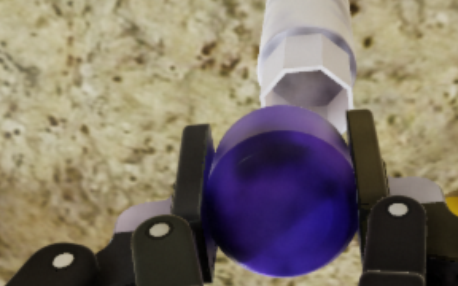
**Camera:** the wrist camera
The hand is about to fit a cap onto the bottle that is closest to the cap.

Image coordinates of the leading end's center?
(283, 169)
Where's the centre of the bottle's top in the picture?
(307, 108)
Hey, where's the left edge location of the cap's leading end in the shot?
(213, 167)
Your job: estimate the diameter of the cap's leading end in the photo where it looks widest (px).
138
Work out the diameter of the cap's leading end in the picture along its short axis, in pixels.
129
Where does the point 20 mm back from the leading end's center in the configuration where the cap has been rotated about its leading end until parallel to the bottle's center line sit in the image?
(280, 213)
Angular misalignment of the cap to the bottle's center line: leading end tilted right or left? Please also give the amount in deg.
0°
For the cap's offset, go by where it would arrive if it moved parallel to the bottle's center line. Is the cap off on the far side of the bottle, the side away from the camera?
No
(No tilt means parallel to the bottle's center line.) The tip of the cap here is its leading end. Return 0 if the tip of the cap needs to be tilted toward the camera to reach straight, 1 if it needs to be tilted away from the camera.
0
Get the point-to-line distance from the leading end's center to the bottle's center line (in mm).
8.3
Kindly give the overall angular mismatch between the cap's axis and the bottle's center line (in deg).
14
